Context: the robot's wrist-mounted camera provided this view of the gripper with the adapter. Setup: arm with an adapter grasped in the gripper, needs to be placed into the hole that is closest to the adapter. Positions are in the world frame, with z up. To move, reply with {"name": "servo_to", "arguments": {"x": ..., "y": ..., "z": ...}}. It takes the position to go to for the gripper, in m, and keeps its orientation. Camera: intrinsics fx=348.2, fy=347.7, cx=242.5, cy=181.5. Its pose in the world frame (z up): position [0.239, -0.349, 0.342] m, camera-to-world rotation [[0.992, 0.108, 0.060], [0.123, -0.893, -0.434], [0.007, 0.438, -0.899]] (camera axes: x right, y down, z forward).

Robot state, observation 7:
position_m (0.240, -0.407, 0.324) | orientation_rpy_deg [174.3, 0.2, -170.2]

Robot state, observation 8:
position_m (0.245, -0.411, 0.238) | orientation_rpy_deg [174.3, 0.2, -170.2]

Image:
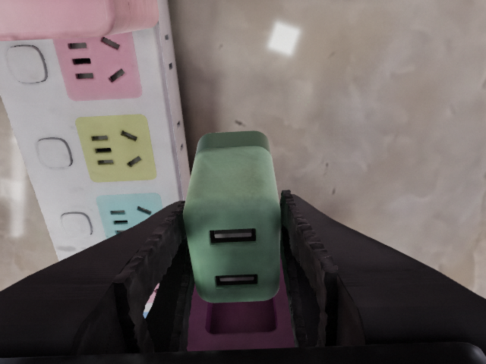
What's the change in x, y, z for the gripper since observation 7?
(0.005, -0.004, -0.086)

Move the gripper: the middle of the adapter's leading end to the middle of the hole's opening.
{"name": "servo_to", "arguments": {"x": 0.249, "y": -0.437, "z": 0.228}}

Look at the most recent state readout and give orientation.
[174.3, 0.2, -170.2]

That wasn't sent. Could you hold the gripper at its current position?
{"name": "servo_to", "arguments": {"x": 0.245, "y": -0.411, "z": 0.238}}
